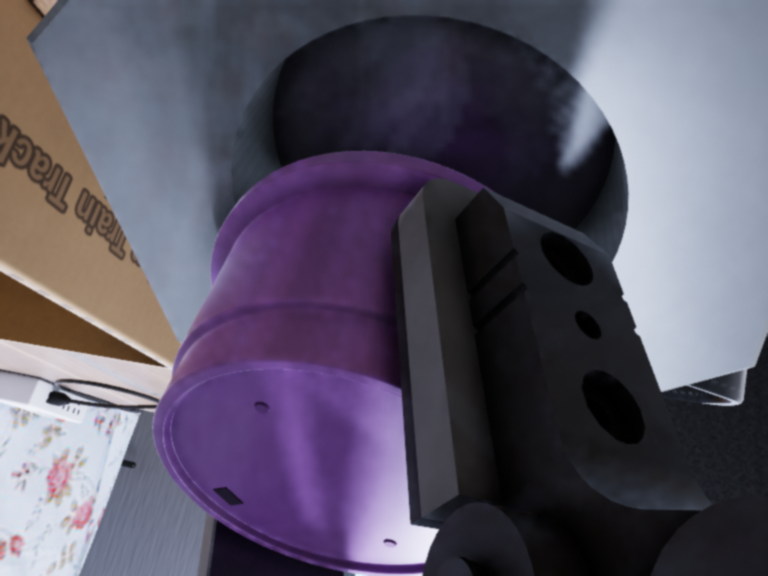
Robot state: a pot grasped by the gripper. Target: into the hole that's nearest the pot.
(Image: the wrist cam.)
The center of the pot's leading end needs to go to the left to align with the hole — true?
No

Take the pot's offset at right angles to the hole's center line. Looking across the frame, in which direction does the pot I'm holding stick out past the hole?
To the left.

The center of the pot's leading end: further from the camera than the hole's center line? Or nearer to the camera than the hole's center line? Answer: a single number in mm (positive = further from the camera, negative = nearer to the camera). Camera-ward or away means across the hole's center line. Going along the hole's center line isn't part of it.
16.2

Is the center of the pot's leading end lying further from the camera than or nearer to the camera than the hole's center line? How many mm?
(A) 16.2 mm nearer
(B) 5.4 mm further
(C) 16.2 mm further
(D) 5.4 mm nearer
C

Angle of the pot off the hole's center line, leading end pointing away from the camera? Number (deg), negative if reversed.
0

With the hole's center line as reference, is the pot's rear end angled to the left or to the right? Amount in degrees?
1° left

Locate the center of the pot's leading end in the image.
(384, 306)

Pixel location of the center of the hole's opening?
(419, 217)

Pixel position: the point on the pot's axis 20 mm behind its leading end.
(356, 400)

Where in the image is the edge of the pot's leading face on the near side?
(421, 157)

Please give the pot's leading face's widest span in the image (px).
354

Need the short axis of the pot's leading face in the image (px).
256

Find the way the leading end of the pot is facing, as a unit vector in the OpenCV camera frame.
[0.20, -0.65, 0.73]

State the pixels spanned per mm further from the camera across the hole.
5.3

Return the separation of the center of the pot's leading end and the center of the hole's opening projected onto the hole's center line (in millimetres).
4.4

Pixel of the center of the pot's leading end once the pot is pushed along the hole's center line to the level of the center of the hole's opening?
(389, 289)

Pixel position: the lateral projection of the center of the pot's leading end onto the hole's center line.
(415, 234)

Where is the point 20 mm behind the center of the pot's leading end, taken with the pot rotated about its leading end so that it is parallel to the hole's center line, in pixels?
(358, 402)
